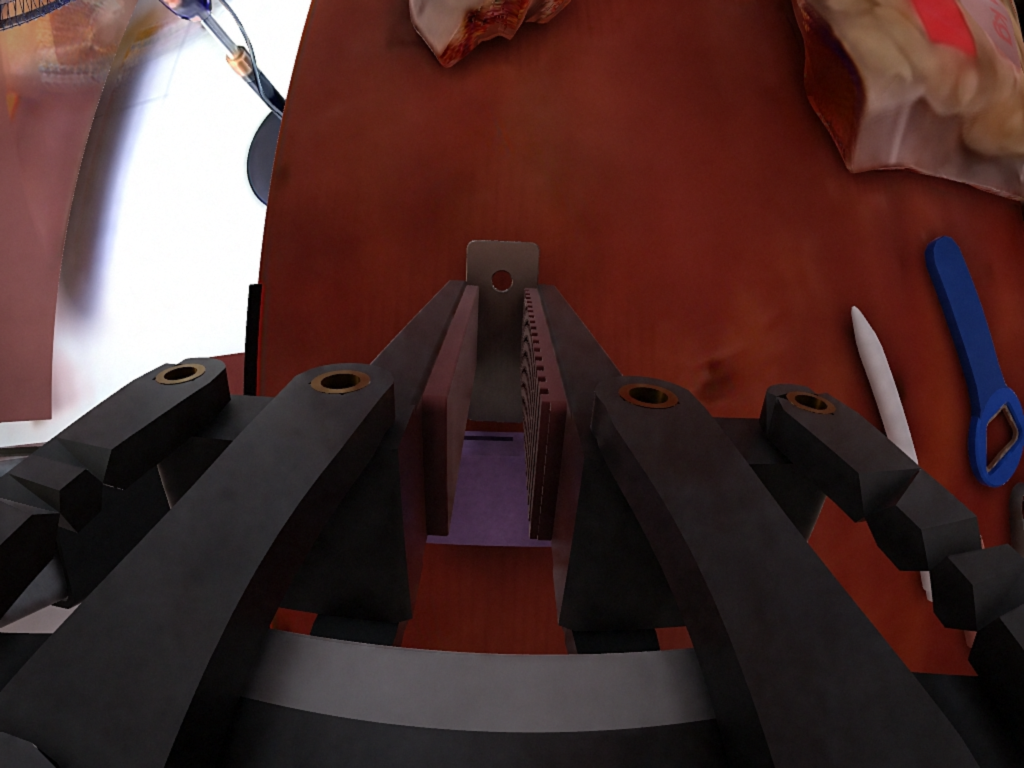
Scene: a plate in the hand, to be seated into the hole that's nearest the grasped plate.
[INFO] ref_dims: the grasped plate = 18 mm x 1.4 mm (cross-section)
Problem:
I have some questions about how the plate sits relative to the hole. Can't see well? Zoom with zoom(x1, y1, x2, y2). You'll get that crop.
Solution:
zoom(400, 210, 690, 500)
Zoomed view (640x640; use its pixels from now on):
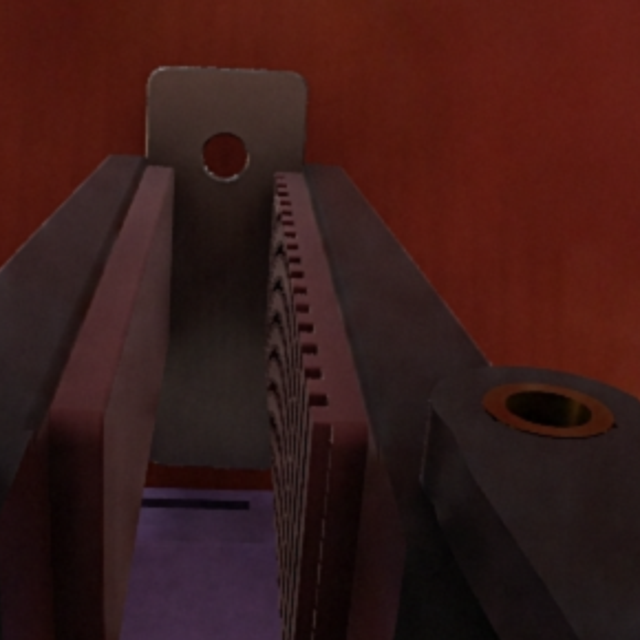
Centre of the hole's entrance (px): (171, 503)
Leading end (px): (212, 466)
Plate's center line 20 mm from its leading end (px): (218, 309)
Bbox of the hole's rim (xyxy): [91, 496, 250, 510]
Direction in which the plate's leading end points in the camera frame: [-0.04, 0.94, 0.32]
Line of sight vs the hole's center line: 65 degrees
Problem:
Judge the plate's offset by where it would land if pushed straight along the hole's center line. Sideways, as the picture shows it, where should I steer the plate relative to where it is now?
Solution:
Further left
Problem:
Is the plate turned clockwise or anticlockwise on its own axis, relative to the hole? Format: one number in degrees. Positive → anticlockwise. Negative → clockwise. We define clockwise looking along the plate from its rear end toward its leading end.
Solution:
-1
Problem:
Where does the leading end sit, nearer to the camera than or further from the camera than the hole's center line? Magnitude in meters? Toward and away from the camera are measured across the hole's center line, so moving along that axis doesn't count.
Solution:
0.003 m further
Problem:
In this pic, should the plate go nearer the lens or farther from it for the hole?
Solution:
Nearer
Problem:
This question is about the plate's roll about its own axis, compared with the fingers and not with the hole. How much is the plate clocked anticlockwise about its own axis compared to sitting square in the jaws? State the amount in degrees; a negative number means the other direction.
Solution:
-1
